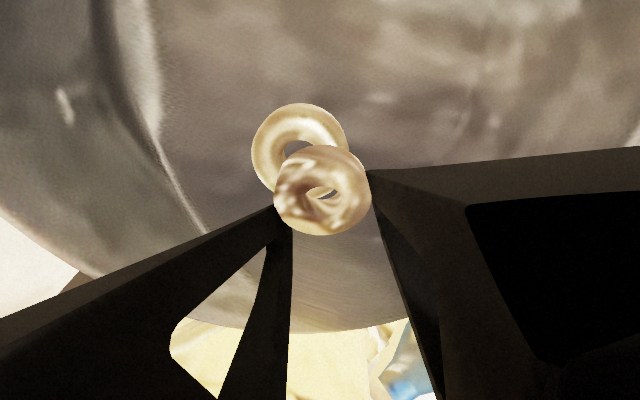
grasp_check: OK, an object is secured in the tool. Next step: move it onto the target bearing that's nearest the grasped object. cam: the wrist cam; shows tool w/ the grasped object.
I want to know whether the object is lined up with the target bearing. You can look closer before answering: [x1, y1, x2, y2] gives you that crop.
[210, 60, 420, 270]
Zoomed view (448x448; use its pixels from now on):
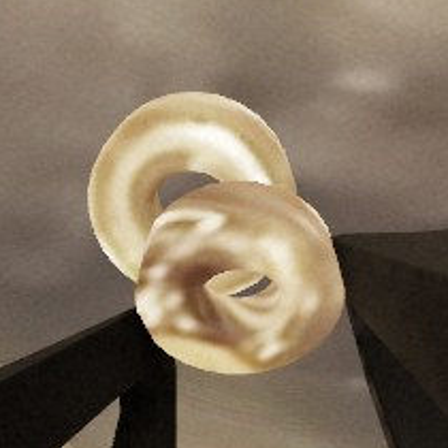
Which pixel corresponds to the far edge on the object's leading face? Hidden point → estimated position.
x=232, y=336
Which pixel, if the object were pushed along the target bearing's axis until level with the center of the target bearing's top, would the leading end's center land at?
x=237, y=238
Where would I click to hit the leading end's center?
x=238, y=267
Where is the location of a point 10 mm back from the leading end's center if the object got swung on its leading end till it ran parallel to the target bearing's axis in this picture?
x=239, y=297
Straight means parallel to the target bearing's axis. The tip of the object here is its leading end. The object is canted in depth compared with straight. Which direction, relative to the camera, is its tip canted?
Toward the camera
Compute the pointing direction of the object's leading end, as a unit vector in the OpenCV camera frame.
[-0.02, -0.64, 0.77]
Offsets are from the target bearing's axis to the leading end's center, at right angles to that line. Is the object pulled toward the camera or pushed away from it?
pushed
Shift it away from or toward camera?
Toward
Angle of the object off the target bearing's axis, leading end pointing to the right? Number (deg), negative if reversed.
-1
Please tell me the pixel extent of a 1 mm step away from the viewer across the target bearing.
4.9
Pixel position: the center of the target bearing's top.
x=193, y=212
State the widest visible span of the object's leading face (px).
191 px
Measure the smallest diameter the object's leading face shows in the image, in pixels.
154 px
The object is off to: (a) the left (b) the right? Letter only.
b
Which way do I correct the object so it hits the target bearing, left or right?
left
